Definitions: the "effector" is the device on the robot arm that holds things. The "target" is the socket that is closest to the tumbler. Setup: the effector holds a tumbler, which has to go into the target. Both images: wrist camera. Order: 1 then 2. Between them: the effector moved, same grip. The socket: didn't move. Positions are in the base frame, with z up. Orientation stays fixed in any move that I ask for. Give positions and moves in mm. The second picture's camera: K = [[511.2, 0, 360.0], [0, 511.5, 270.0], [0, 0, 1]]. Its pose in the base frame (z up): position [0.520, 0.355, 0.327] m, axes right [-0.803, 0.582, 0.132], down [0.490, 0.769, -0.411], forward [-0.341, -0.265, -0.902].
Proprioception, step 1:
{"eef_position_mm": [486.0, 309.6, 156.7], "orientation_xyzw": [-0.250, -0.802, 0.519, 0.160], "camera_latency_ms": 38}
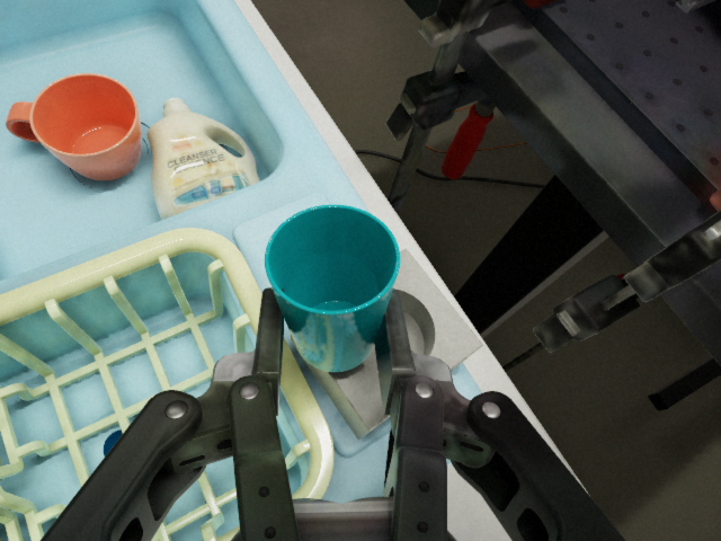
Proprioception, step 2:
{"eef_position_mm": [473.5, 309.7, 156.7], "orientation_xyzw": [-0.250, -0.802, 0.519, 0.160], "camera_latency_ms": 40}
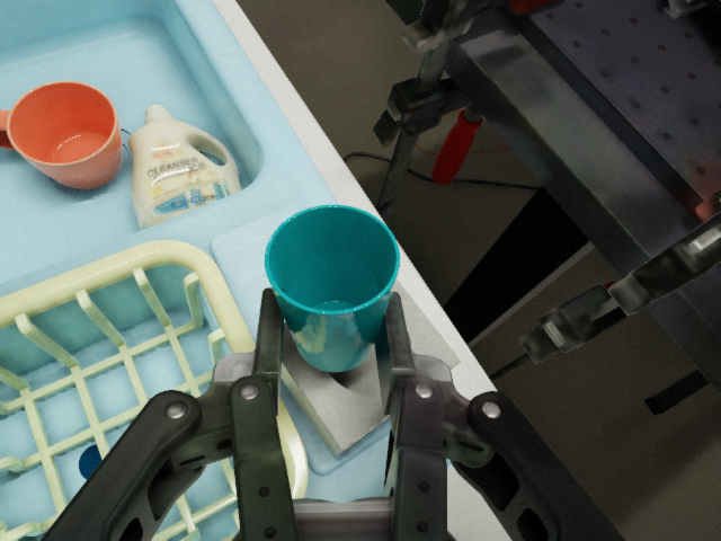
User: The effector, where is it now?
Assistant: [473.5, 309.7, 156.7]
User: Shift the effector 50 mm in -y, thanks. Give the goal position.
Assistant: [473.5, 259.7, 156.7]
